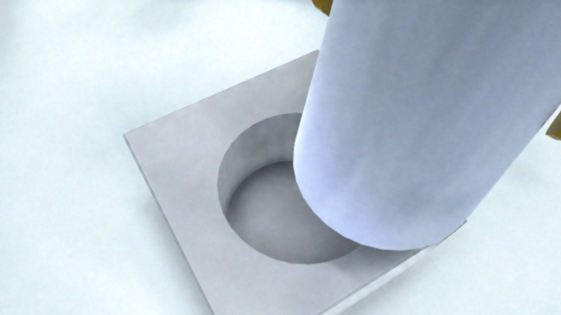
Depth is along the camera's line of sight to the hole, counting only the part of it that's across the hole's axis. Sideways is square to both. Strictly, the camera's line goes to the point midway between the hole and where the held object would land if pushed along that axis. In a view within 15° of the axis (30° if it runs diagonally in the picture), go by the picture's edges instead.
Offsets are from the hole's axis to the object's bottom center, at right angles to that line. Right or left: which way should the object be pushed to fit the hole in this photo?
It should be pushed to the left.

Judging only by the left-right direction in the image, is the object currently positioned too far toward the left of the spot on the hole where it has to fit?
No

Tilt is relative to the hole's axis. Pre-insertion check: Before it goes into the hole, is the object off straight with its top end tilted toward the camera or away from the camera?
Its top end is tilted 2° away from the camera.
